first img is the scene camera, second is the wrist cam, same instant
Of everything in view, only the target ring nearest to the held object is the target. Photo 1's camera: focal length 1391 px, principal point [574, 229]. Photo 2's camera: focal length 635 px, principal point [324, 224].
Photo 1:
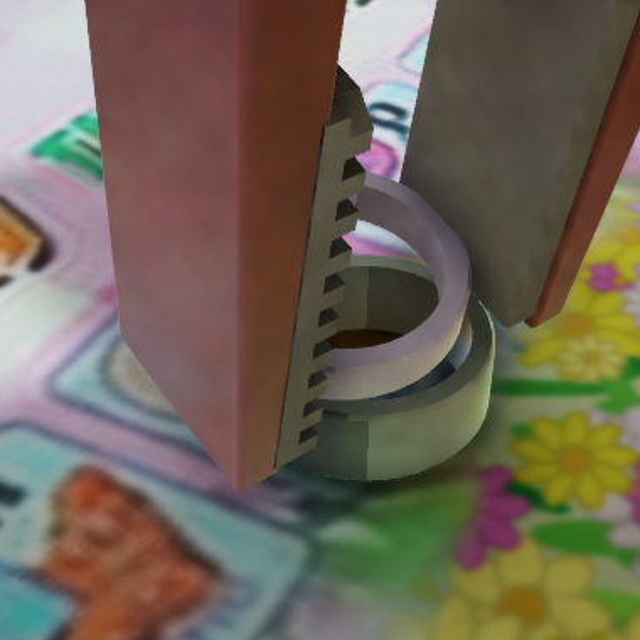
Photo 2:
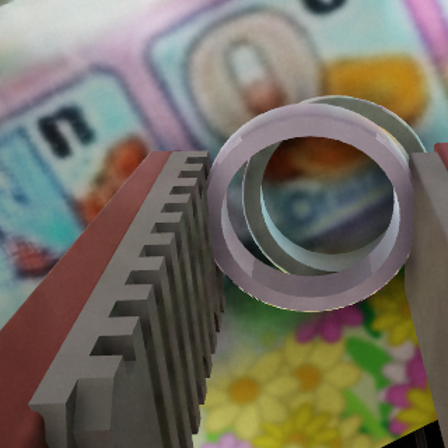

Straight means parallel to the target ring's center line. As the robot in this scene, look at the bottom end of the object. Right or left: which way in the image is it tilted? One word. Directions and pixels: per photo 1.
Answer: left
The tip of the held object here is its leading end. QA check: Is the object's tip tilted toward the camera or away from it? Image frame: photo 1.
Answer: The tip is tilted 12° away from the camera.
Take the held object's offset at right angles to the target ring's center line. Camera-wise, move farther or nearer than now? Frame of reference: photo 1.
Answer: Farther
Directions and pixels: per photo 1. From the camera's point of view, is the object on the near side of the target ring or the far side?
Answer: The near side.
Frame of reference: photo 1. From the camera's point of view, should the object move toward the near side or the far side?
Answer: Toward the far side.
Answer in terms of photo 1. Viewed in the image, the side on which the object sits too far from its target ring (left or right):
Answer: Left
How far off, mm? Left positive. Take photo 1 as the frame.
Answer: 3.4 mm
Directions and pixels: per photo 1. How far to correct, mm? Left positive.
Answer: -3.4 mm
